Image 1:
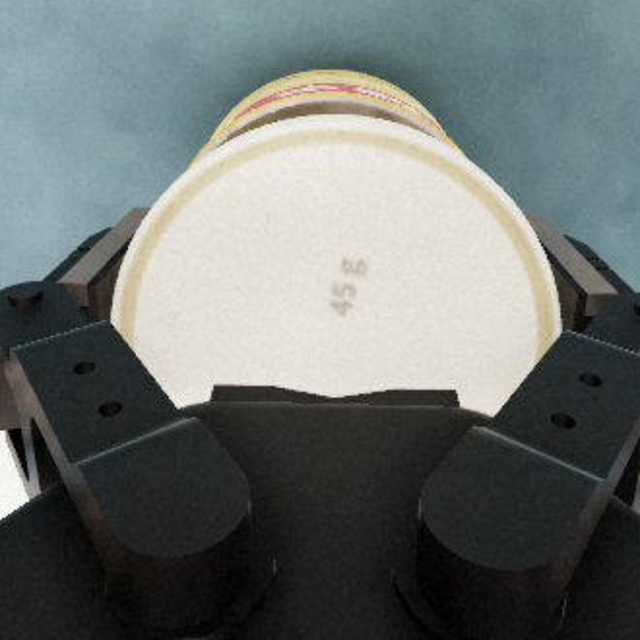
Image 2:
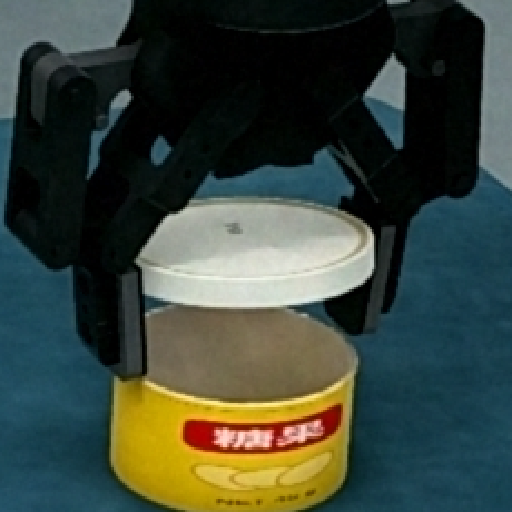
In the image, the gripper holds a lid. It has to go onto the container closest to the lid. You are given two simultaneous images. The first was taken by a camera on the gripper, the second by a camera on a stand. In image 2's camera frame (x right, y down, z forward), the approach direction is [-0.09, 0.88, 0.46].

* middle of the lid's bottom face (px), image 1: (333, 324)
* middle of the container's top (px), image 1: (329, 256)
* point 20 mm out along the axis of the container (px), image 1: (330, 299)
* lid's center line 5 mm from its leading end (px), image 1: (333, 335)
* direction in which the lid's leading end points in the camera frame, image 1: [0.03, -0.17, 0.98]
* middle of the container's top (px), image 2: (235, 351)
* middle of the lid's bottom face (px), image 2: (244, 266)
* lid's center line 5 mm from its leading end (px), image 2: (244, 249)
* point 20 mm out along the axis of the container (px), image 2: (239, 289)
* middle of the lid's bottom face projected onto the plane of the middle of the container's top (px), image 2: (238, 352)
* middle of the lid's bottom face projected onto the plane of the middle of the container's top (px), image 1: (331, 260)

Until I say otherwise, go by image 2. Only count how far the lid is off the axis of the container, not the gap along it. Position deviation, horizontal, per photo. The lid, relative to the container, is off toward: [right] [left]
Right

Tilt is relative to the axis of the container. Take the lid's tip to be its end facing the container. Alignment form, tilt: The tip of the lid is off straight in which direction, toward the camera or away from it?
The tip is off straight by 5.8° toward the camera.

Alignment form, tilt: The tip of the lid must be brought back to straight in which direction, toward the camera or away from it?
The tip must be brought back 5.8° away from the camera.

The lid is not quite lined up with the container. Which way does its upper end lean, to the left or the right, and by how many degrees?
To the left, 4.1°

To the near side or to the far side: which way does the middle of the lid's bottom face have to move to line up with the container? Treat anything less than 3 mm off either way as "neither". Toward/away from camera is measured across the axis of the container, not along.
neither

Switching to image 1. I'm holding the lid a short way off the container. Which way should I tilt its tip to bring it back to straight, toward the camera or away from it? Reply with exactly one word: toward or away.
toward

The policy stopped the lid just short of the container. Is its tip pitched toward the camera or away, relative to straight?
Its tip is pitched away from the camera.

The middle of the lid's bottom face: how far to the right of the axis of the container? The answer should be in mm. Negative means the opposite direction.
0.4
